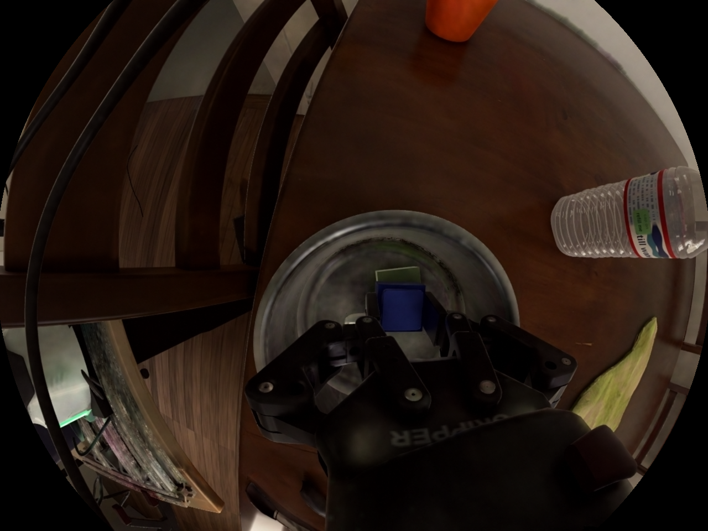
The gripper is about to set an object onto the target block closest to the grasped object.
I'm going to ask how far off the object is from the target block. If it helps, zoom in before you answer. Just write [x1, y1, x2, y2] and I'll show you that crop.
[330, 240, 460, 370]
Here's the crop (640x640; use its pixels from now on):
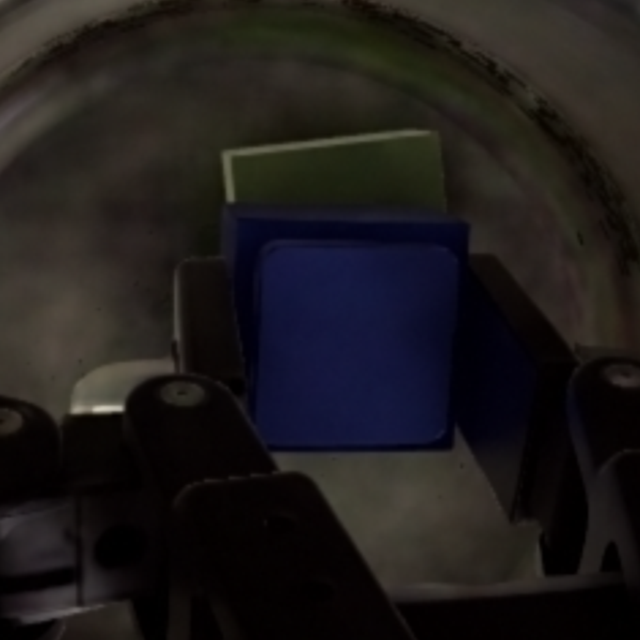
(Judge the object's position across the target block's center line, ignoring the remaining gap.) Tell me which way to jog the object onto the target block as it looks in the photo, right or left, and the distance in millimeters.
Right, 3.4 millimeters
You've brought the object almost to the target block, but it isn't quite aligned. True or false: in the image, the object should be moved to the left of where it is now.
False
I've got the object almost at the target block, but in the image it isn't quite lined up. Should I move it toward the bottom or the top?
top
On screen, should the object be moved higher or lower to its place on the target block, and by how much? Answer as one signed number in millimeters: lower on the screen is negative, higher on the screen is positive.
+8.7 mm
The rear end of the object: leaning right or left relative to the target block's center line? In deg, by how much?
2° right
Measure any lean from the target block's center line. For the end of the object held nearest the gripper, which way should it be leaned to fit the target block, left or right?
left
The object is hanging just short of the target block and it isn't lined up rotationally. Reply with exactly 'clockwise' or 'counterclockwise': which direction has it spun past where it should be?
clockwise
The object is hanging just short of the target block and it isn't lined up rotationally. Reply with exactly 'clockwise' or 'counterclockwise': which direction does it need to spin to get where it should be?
counterclockwise
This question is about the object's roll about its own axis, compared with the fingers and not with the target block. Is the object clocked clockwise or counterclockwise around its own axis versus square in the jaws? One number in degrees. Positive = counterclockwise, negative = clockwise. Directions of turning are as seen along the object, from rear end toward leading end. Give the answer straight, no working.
-1
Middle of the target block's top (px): x=346, y=251
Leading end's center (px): x=323, y=310
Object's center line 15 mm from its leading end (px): x=344, y=332
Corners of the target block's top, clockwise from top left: x=229, y=155, x=441, y=131, x=458, y=342, x=250, y=369
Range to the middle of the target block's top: 18.0 cm
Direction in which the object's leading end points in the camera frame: [-0.02, -0.04, 1.00]
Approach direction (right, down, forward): [0.02, -0.04, 1.00]
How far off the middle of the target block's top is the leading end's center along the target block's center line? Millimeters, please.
Unclear when looking along the axis: roughly 0 to 5 mm. A side view would settle it.
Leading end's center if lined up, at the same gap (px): x=348, y=252
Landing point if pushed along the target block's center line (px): x=322, y=309
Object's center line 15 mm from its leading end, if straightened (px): x=339, y=331
